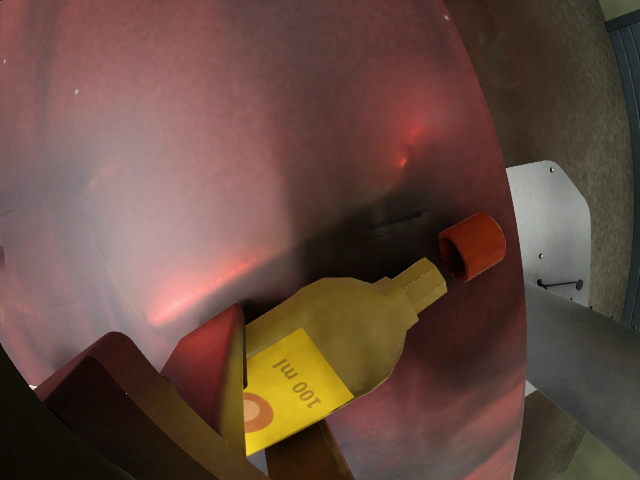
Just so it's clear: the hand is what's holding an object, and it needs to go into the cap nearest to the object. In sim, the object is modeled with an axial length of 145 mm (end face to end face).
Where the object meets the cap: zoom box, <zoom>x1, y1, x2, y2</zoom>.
<zoom>290, 200, 490, 400</zoom>
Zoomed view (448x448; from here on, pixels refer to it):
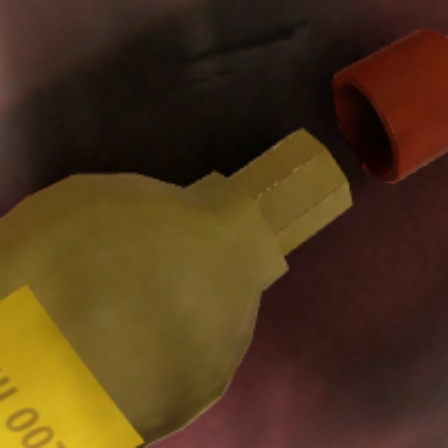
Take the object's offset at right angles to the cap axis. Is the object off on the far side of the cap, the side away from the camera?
Yes
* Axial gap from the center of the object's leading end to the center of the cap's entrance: 8.7 mm
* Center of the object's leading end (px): [321, 168]
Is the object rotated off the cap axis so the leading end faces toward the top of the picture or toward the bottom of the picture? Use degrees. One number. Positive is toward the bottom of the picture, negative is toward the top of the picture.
-8
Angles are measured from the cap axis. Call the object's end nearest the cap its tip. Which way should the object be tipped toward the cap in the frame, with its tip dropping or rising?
dropping
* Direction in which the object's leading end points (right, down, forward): [0.84, -0.54, 0.08]
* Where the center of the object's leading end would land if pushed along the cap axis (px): [365, 144]
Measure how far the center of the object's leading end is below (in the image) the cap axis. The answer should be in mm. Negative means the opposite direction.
+2.3
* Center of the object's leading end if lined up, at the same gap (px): [318, 154]
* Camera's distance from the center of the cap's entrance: 11.6 cm
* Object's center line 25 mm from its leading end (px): [196, 258]
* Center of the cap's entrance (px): [362, 130]
